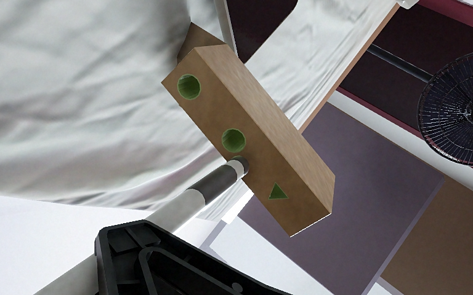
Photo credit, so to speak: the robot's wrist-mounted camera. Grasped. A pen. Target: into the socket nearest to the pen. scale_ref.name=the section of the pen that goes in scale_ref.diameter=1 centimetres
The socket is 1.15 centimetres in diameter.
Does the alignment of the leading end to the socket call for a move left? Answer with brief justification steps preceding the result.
Leading end at (240, 165), socket at (233, 140)
Gap along the axis ≈ 5.4 mm
Pushed straight in, it lands at (243, 161)
Its miss has a component of 9.9 px right
Scale that way ≈ 1.99 px/mm
Offset = 9.9 / 1.99 = 5.0 mm
=> yes
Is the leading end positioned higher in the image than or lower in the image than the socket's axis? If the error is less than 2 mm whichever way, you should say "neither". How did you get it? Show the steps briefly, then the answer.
Leading end at (240, 165), socket at (233, 140)
Gap along the axis ≈ 5.4 mm
Pushed straight in, it lands at (243, 161)
Its miss has a component of 19.6 px down in the image
Scale that way ≈ 1.95 px/mm
Offset = 19.6 / 1.95 = 10.1 mm
=> lower
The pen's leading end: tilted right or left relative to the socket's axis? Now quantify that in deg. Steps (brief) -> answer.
Leading end at (240, 165)
50 mm back along its center line: (189, 204)
If it were straight, that would be at (197, 217)
The difference has a component of 8.1 px left
At about 2.74 px/mm, that's 8.1 / 2.74 = 3.0 mm
Its back end leans asin(3.0 / 50) = 3° that way, so its leading end points right
=> right, 3°
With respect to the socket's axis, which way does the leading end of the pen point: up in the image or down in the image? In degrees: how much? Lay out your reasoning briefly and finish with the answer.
Leading end at (240, 165)
50 mm back along its center line: (189, 204)
If it were straight, that would be at (197, 217)
The difference has a component of 11.0 px up in the image
At about 2.62 px/mm, that's 11.0 / 2.62 = 4.2 mm
Its back end leans asin(4.2 / 50) = 5° that way, so its leading end points down in the image
=> down, 5°
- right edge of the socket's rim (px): (245, 141)
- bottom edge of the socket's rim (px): (233, 151)
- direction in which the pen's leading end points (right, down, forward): [0.35, -0.22, 0.91]
